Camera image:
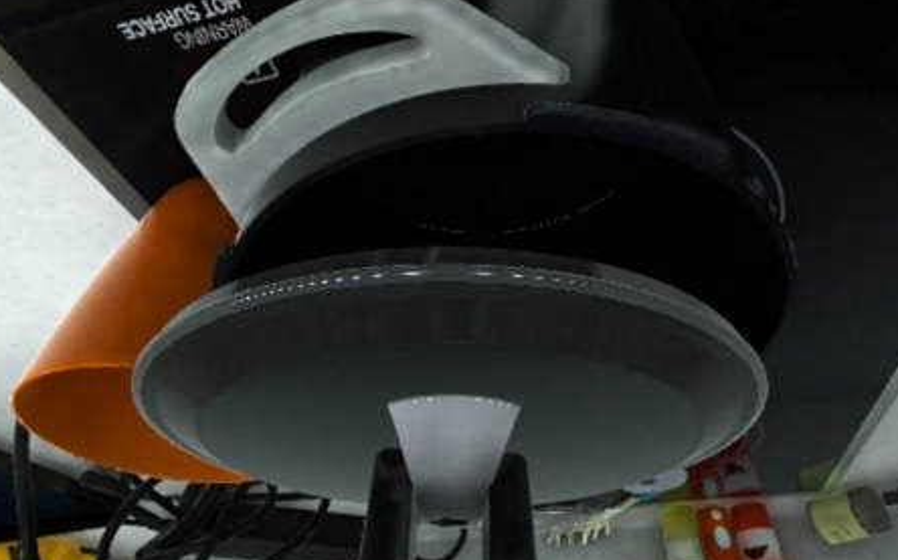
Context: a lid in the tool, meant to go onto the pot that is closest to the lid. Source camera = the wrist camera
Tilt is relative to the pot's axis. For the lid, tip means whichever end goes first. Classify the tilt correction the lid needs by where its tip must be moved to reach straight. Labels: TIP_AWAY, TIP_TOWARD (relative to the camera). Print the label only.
TIP_AWAY
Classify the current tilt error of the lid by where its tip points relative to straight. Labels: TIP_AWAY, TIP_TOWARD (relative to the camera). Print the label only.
TIP_TOWARD
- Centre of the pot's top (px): [502, 345]
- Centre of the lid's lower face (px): [451, 411]
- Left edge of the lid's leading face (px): [178, 414]
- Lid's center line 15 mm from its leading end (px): [450, 489]
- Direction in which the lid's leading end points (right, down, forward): [0.00, -0.85, 0.53]
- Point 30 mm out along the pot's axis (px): [508, 485]
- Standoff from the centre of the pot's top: 15.0 mm
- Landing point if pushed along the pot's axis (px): [452, 347]
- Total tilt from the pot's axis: 5 degrees
